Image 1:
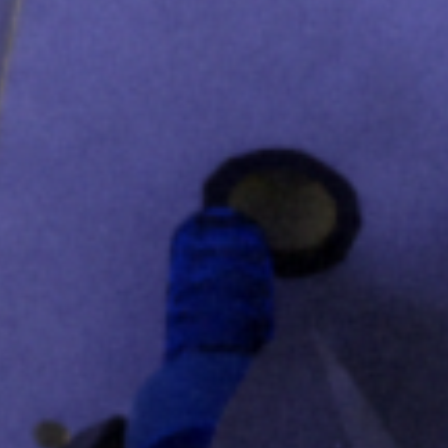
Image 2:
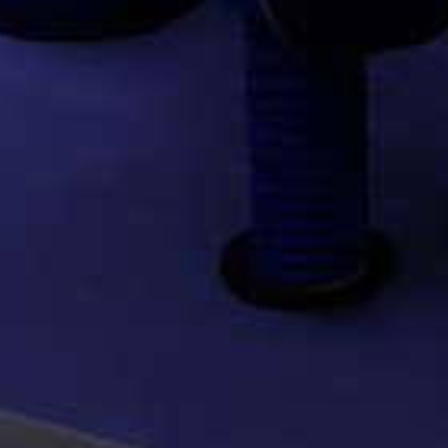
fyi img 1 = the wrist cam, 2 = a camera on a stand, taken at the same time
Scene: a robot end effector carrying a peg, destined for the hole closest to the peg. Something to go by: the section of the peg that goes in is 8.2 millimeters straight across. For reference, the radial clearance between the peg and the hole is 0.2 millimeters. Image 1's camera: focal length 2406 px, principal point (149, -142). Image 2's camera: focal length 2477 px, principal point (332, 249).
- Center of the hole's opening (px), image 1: (281, 213)
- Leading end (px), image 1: (221, 250)
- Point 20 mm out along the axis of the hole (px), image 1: (258, 377)
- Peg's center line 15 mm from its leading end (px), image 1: (218, 371)
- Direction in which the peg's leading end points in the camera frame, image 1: [0.04, -0.46, 0.89]
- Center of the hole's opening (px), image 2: (306, 261)
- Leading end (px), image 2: (310, 257)
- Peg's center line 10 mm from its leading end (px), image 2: (307, 127)
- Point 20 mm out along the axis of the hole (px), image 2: (299, 15)
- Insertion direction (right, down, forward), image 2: [0.02, 0.84, 0.54]
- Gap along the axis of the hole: 3 mm
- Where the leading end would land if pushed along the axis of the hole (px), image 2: (311, 297)
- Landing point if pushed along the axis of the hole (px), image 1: (226, 224)
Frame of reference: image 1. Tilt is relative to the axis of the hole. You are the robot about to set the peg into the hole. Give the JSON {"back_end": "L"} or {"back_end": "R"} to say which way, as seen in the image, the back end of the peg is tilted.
{"back_end": "R"}
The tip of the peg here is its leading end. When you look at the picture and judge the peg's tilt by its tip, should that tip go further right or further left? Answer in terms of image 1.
The tip should go further right.
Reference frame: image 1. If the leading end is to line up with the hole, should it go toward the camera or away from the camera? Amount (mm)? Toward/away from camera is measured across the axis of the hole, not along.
Toward, 2 mm
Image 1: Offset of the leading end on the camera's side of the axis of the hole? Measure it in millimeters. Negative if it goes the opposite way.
-2
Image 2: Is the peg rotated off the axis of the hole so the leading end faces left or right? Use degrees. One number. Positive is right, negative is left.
0
